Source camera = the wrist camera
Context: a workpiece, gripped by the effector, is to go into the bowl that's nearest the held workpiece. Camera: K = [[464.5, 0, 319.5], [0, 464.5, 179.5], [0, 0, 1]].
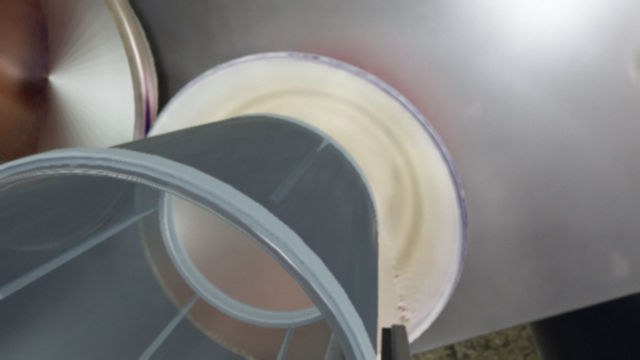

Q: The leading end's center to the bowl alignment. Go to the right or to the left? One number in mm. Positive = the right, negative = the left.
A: 10.6
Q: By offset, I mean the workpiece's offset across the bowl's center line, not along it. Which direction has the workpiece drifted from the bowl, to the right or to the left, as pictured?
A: It has drifted to the left.
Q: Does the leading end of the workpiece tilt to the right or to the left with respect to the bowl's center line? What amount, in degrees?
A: Left, 0.4°
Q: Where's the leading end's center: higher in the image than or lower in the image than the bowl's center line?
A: Higher
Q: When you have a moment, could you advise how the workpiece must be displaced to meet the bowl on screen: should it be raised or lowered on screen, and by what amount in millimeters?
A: Lowered, 5.9 mm
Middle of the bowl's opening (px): (288,230)
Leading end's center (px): (269,221)
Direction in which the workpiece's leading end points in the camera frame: [0.20, -0.29, 0.94]
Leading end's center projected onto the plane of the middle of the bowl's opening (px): (271,219)
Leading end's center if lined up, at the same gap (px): (286,232)
